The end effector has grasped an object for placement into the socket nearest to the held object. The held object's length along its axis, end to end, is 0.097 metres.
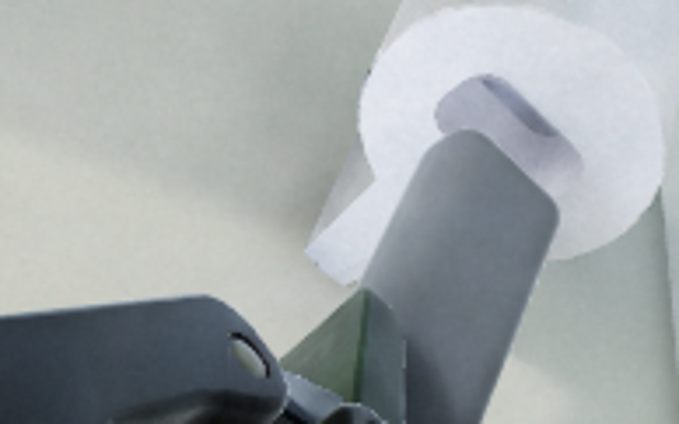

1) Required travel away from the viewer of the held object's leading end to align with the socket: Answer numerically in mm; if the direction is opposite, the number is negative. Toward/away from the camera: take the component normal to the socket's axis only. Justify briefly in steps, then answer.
Leading end at [498, 172], socket at [508, 141]
Gap along the axis ≈ 11.1 mm
Pushed straight in, it lands at [511, 134]
Its miss has a component of 7.7 px toward the viewer
Scale that way ≈ 4.93 px/mm
Offset = 7.7 / 4.93 = 1.6 mm
Answer: 1.6

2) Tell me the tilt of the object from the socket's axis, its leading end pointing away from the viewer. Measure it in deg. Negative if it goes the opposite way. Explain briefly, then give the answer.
If it were straight, the object would be seen about 37° from end-on
It's seen about 46° from end-on
Its rear end leans 46 - 37 = 9° away from the viewer, so its leading end points toward the viewer
Answer: -9

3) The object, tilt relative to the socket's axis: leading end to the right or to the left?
Right
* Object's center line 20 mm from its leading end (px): [459, 261]
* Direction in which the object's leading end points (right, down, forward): [0.34, -0.68, 0.65]
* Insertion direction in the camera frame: [0.24, -0.59, 0.77]
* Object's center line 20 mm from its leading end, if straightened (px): [473, 250]
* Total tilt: 10 deg
